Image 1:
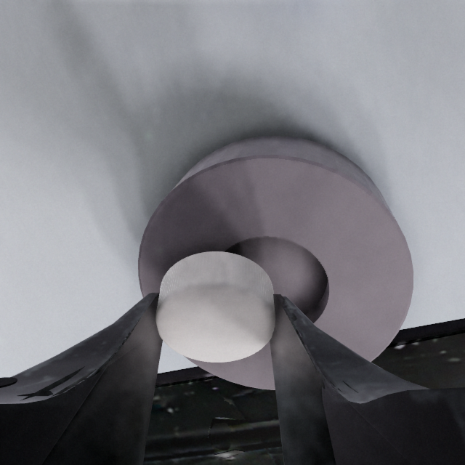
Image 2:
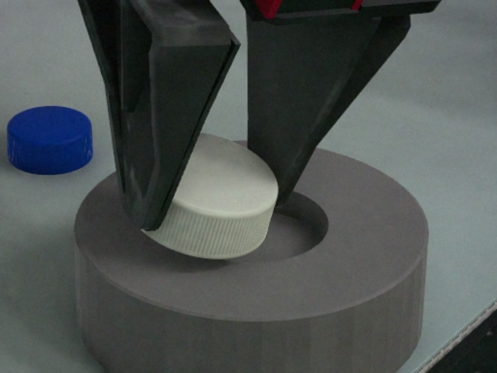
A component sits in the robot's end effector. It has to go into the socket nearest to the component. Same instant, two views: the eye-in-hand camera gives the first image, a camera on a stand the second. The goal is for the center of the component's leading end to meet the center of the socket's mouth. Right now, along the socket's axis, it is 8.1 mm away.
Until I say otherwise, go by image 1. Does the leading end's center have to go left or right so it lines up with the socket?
Right
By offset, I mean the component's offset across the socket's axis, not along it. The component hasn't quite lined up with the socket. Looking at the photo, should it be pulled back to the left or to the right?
It should be pulled back to the right.
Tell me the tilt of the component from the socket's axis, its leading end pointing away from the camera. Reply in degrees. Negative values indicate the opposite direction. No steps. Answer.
-10
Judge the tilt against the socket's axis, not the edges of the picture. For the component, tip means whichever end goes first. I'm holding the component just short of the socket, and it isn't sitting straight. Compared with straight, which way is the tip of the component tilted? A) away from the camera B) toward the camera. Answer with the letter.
B
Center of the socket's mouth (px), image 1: (268, 290)
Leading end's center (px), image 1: (217, 294)
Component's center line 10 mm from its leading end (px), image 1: (216, 314)
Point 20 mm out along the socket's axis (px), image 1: (264, 321)
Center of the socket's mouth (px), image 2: (251, 222)
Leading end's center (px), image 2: (196, 214)
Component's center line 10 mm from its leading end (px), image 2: (204, 187)
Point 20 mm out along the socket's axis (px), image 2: (252, 164)
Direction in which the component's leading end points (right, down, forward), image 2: [-0.25, 0.80, 0.55]
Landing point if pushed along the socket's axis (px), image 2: (196, 237)
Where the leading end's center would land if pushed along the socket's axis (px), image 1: (220, 283)
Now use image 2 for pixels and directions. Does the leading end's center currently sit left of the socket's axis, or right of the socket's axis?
Left
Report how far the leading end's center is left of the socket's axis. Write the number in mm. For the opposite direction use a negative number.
+16.5
